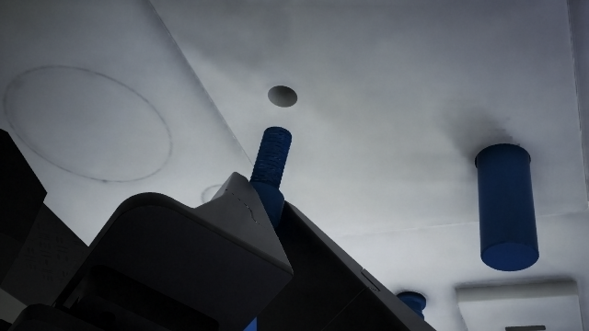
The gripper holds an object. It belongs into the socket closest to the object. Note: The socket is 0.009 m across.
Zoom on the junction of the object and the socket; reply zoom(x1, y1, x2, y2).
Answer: zoom(190, 0, 400, 210)
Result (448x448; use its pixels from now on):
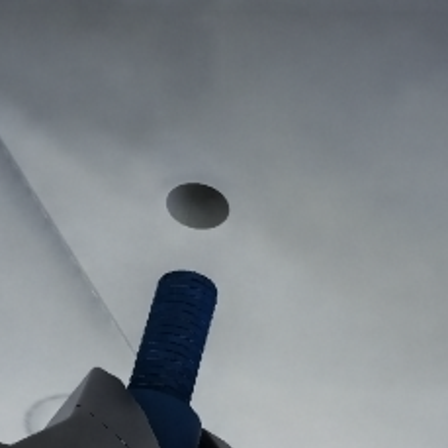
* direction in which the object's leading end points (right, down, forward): [0.20, -0.81, 0.55]
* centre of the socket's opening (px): (197, 207)
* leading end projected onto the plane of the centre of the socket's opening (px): (209, 185)
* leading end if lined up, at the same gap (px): (176, 309)
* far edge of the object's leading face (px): (184, 306)
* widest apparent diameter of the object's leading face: 61 px
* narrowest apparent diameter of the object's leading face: 36 px
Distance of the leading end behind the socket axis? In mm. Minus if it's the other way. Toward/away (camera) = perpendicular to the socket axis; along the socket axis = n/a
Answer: -4.6
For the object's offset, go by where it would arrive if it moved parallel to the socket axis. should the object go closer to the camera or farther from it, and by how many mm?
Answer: farther from the camera, 4.6 mm
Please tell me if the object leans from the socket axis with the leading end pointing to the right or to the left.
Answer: right
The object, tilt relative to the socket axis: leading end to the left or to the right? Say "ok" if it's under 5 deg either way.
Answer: ok
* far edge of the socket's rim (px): (193, 228)
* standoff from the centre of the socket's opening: 19.5 mm
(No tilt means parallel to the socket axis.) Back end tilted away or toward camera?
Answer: away
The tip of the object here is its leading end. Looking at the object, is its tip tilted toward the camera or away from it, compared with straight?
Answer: toward
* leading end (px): (188, 288)
